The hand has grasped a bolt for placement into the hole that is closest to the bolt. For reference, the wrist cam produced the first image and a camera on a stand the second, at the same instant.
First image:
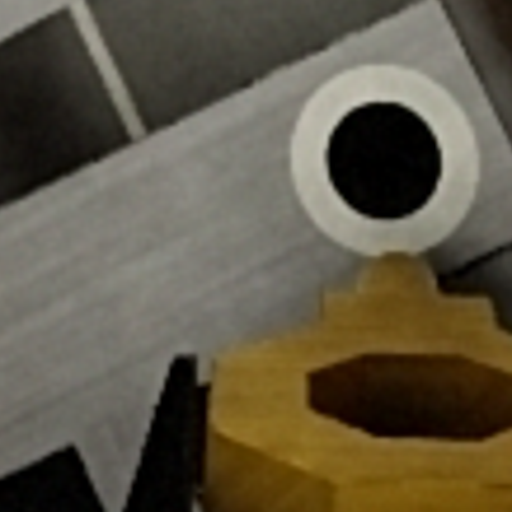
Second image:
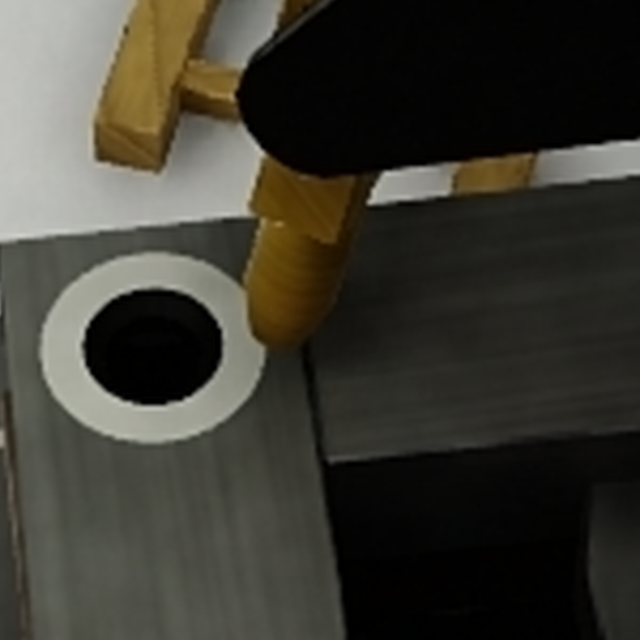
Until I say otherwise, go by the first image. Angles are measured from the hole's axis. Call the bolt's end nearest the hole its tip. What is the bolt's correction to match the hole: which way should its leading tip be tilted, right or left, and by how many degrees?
Right, 16 degrees
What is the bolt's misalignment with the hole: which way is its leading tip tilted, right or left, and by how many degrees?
Left, 16 degrees
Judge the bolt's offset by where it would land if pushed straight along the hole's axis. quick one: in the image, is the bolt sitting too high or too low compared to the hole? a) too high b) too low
b
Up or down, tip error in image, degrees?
Up 7°
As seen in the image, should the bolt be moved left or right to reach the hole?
Left
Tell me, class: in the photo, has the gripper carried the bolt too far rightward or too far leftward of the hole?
It has carried it too far rightward.
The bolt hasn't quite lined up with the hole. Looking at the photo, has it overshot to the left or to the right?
It has overshot to the right.
